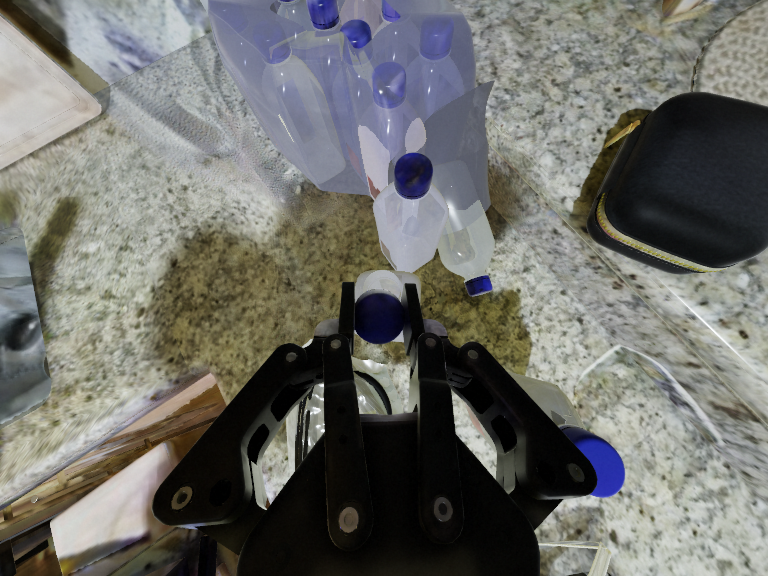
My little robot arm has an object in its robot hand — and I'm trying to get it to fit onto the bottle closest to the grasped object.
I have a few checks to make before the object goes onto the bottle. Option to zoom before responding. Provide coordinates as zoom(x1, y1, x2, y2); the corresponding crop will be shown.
zoom(300, 190, 480, 370)
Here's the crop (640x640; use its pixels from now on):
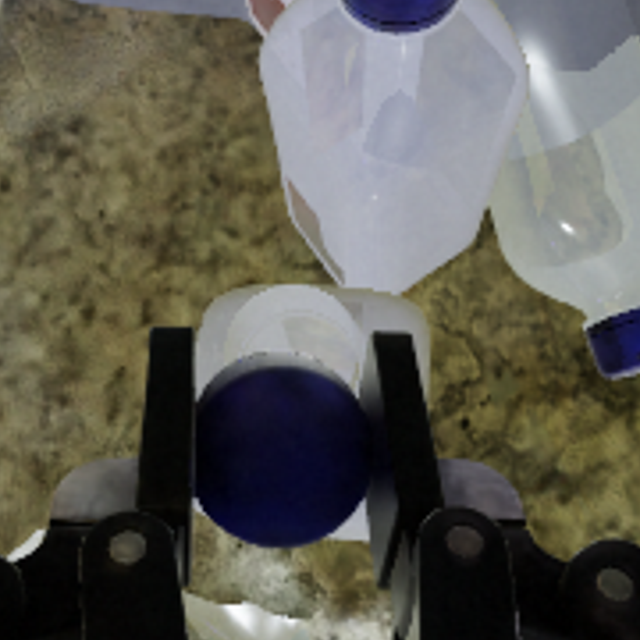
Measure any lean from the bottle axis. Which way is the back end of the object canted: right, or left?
It's canted right.
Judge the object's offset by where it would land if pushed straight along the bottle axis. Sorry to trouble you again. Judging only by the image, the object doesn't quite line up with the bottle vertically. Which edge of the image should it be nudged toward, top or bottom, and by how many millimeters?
Top, 17.8 mm
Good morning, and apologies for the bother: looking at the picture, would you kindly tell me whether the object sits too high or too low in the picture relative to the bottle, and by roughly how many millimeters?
Too low, by 17.8 mm
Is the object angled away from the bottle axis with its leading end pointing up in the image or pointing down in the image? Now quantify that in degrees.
23.2° up
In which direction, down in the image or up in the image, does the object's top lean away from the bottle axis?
Down
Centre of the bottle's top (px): [291, 348]
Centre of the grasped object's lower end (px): [276, 434]
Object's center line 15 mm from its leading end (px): [281, 459]
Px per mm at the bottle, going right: 5.2
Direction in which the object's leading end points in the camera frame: [-0.08, -0.17, 0.98]
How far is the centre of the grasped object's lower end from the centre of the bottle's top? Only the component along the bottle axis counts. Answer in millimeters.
Can't tell exactly when looking along the axis: roughly 0 to 16 mm. A look from the side would help.
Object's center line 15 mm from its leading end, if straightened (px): [268, 421]
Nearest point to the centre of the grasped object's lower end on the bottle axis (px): [288, 337]
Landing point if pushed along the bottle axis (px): [280, 440]
